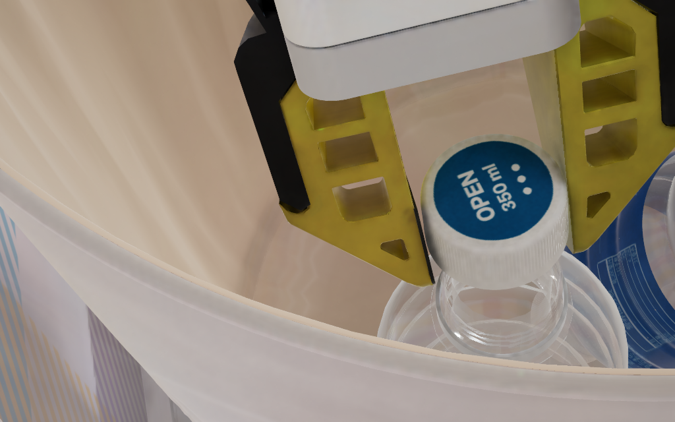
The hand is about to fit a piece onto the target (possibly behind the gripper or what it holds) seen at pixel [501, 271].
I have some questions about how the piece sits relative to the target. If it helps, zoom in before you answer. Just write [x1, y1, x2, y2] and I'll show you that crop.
[340, 110, 620, 390]
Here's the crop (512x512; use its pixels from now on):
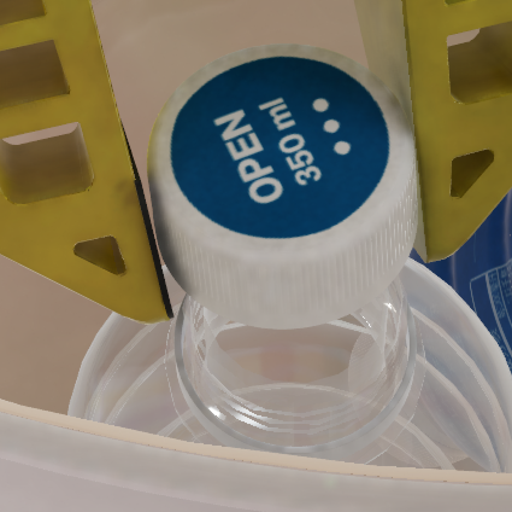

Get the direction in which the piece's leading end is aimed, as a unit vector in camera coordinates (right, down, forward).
[0.15, 0.54, 0.82]

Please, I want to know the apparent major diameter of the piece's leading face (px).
263 px

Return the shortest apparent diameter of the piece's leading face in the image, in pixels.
220 px

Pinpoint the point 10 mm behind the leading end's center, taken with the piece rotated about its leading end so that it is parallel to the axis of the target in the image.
(285, 177)

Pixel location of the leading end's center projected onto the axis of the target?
(296, 249)

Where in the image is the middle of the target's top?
(295, 296)

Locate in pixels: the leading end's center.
(285, 216)

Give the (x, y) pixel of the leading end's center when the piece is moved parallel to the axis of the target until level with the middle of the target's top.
(285, 264)

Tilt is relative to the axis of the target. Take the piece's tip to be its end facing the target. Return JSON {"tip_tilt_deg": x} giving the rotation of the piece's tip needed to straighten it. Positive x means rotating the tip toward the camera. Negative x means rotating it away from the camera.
{"tip_tilt_deg": -6}

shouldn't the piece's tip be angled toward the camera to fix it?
no

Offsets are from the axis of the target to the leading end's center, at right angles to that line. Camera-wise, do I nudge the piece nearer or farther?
nearer

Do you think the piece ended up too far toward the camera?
No

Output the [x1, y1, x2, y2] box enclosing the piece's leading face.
[155, 109, 417, 329]

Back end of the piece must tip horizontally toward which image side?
Right

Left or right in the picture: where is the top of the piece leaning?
Left

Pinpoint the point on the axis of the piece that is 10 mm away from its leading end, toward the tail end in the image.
(280, 169)
